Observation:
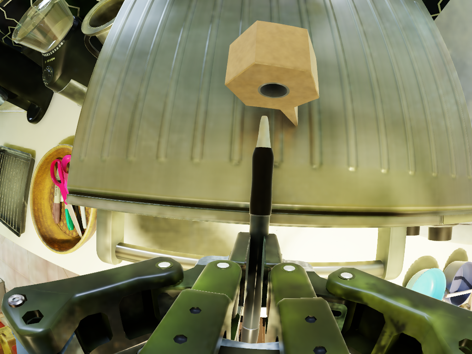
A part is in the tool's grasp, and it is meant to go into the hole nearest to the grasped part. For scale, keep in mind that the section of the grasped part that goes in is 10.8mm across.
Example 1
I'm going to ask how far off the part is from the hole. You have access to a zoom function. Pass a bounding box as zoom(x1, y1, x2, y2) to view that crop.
zoom(180, 50, 350, 220)
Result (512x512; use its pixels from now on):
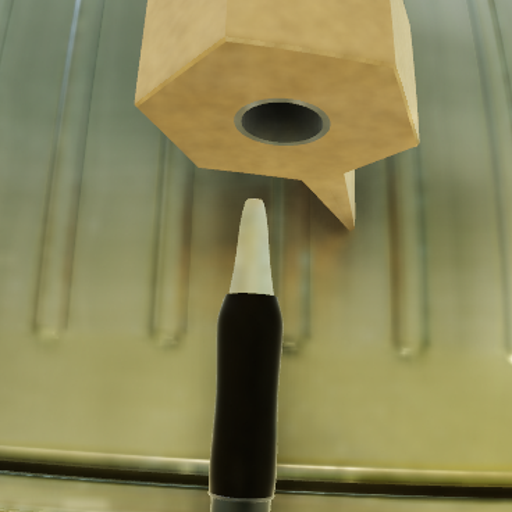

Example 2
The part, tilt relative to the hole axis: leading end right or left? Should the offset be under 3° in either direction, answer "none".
none

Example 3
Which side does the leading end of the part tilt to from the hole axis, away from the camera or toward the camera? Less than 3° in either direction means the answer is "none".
Toward
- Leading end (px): (254, 200)
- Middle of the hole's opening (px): (282, 123)
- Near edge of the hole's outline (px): (283, 102)
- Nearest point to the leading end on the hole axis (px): (279, 202)
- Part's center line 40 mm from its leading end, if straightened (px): (239, 444)
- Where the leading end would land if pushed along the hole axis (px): (258, 121)
